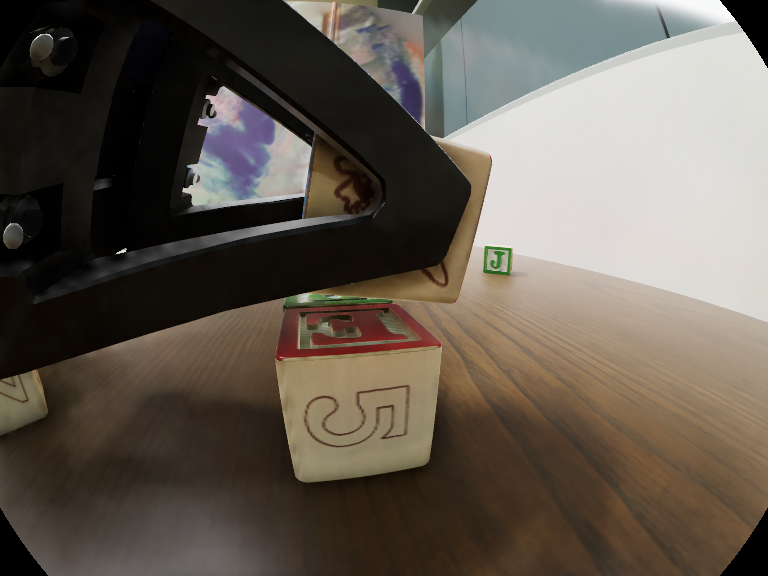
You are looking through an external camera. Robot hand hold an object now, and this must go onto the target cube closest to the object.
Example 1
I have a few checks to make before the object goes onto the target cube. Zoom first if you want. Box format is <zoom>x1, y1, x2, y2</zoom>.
<zoom>250, 160, 540, 450</zoom>
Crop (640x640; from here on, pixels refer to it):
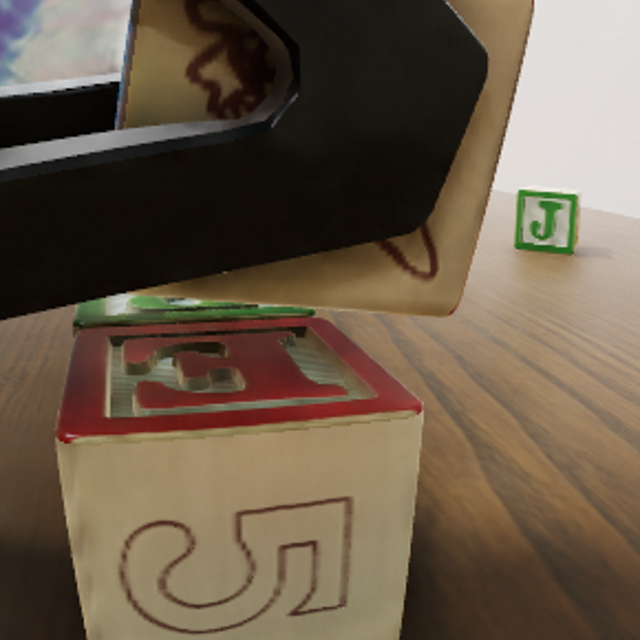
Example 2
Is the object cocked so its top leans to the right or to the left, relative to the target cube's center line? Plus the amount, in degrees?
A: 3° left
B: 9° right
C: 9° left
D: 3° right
B
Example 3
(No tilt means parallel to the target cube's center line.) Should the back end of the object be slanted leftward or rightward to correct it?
It should be slanted leftward.
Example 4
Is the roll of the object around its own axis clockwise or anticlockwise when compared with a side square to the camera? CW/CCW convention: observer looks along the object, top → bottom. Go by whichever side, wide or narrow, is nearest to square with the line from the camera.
anticlockwise
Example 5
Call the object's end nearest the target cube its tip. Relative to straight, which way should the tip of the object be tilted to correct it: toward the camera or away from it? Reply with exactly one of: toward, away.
toward
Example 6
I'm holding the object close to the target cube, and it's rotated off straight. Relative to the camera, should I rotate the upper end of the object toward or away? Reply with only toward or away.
away
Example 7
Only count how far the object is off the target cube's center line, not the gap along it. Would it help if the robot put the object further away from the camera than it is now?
No
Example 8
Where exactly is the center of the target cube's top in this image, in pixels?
(222,361)
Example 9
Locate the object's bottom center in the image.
(258,249)
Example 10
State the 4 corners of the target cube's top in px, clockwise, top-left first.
(72,325), (327,313), (437,408), (48,440)
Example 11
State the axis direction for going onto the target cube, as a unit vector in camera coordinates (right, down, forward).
[-0.02, 0.98, 0.22]
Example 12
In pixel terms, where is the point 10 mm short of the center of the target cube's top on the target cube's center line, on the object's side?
(221,258)
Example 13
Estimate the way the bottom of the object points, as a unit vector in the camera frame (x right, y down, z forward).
[-0.18, 0.91, 0.37]
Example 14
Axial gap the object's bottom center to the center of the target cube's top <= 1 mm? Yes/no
no
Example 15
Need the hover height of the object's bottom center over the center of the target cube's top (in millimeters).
10.0 mm
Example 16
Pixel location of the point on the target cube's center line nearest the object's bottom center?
(221,258)
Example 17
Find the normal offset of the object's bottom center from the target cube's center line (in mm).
6.2 mm
